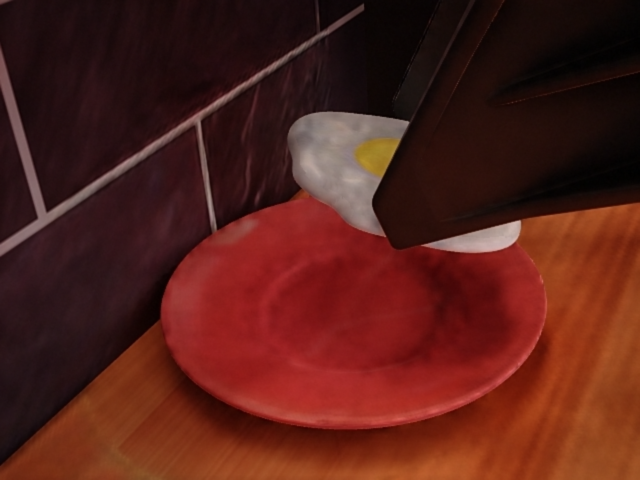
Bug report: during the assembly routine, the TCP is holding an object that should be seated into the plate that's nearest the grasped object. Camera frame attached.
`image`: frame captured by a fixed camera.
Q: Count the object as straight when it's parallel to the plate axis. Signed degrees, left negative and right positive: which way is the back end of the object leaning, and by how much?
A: +17°
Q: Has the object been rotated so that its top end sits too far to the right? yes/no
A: yes
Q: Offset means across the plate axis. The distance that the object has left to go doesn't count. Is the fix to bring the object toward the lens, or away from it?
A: Away from the lens, 1.4 mm.
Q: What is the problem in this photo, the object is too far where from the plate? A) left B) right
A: B
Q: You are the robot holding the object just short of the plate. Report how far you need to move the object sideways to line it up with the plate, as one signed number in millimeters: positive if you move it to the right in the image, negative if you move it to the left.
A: -11.3 mm
